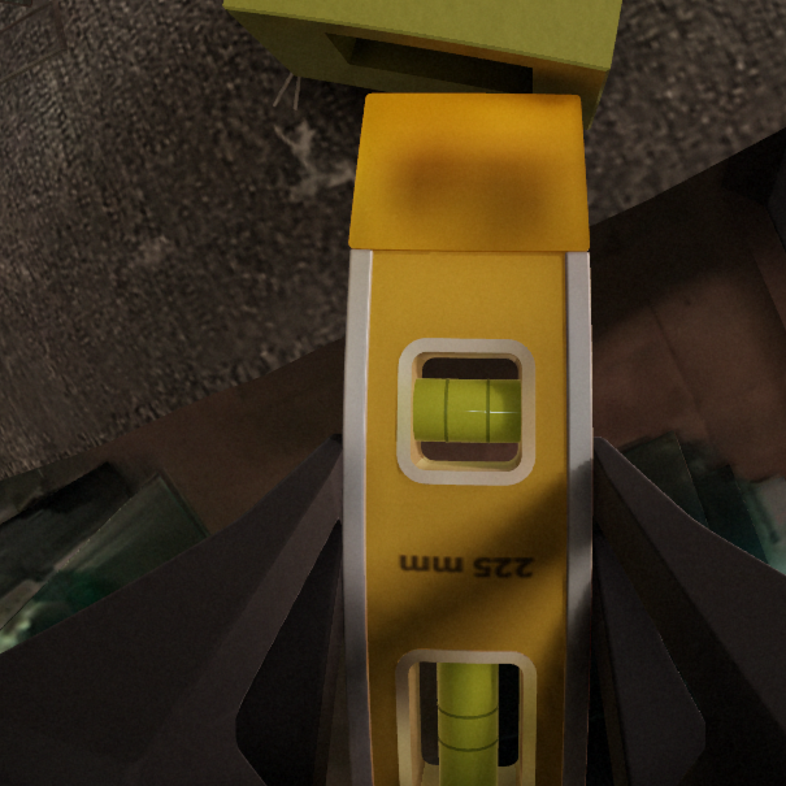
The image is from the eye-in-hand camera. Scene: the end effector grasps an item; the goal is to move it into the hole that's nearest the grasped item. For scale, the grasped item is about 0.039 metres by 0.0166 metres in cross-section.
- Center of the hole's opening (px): [431, 65]
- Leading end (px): [473, 102]
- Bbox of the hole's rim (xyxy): [324, 32, 532, 97]
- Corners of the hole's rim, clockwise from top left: [324, 32], [532, 67], [532, 97], [348, 64]
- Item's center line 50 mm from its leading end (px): [468, 378]
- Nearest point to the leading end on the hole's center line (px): [423, 99]
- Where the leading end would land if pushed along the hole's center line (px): [481, 66]
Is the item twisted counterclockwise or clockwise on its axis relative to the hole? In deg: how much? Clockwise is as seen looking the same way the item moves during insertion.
Clockwise, 2.6°
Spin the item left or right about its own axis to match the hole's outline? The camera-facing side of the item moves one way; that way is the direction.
Left
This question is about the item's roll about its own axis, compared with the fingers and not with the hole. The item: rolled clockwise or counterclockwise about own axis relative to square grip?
Counterclockwise
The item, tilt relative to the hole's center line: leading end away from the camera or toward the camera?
Away
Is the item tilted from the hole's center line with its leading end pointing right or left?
Left
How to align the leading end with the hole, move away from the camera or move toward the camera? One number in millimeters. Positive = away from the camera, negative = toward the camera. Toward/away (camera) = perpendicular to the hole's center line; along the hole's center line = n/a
+7
